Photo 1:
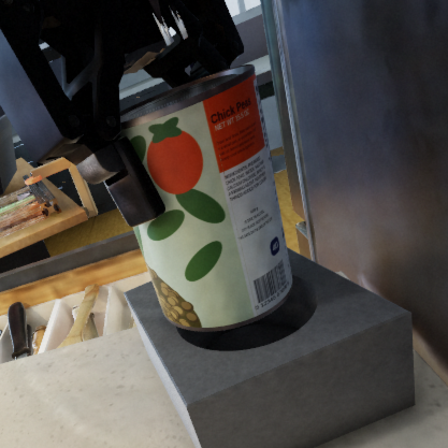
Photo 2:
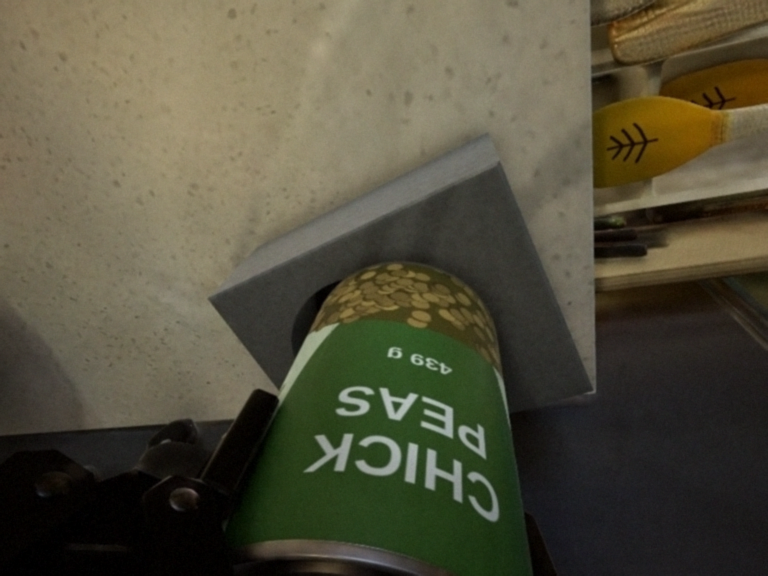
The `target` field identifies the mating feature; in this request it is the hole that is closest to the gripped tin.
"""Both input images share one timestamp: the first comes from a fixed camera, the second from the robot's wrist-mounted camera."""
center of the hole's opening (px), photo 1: [242, 307]
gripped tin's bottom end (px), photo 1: [224, 293]
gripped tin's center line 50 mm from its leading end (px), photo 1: [203, 215]
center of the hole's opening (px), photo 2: [375, 353]
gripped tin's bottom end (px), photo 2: [404, 341]
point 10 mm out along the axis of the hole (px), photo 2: [371, 368]
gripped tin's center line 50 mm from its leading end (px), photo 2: [389, 432]
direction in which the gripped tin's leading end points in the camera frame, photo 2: [0.14, -0.48, 0.87]
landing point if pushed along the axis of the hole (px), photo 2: [405, 337]
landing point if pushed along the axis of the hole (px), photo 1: [225, 297]
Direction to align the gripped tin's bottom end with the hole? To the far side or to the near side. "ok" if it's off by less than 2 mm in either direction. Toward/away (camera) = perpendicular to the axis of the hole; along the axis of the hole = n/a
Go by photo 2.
far side
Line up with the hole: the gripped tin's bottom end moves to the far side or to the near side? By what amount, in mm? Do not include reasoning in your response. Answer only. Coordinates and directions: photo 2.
far side, 11.9 mm
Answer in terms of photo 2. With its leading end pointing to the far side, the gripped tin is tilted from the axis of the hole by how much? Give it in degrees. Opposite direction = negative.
0
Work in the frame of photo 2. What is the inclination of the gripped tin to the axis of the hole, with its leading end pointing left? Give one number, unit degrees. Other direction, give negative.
0
